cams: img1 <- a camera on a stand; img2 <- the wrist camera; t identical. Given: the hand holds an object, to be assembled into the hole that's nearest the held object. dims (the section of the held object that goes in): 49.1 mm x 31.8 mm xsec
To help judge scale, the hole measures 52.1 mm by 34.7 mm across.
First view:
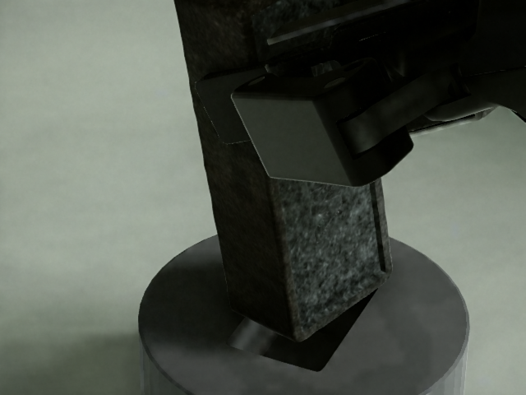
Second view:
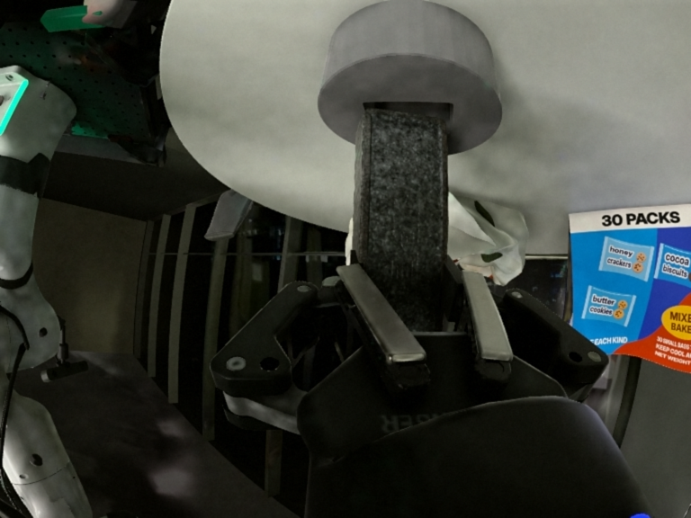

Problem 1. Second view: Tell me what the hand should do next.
Swing the object's tail end 3° to the left and 8° toward the viewer, pivoting on its leading end. Twist it 21° anticlockwise, as seen from its tail end. Shift the object 0.62 cm to the right. Then guide it straight in.
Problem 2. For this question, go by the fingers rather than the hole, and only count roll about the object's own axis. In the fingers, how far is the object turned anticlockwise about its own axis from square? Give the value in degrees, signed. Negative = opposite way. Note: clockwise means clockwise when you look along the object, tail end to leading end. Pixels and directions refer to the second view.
-6
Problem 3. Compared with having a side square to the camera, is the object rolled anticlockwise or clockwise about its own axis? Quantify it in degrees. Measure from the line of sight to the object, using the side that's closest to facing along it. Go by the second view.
clockwise, 16°
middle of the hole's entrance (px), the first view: (303, 314)
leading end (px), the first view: (313, 296)
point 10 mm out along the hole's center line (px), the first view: (304, 290)
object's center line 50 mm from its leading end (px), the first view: (294, 172)
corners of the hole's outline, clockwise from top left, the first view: (288, 260), (380, 285), (320, 373), (224, 344)
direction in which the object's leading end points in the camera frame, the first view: [0.14, 0.83, 0.54]
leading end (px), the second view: (399, 122)
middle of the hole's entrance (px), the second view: (409, 118)
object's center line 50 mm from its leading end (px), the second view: (399, 202)
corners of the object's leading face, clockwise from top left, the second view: (366, 106), (444, 117), (425, 136), (357, 128)
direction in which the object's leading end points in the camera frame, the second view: [0.04, -1.00, -0.02]
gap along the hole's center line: 0.37 cm
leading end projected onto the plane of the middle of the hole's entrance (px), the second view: (399, 117)
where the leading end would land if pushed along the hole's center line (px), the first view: (313, 305)
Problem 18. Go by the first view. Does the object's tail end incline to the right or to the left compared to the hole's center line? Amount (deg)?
left, 8°
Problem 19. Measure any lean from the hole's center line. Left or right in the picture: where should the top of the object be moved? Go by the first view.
Right
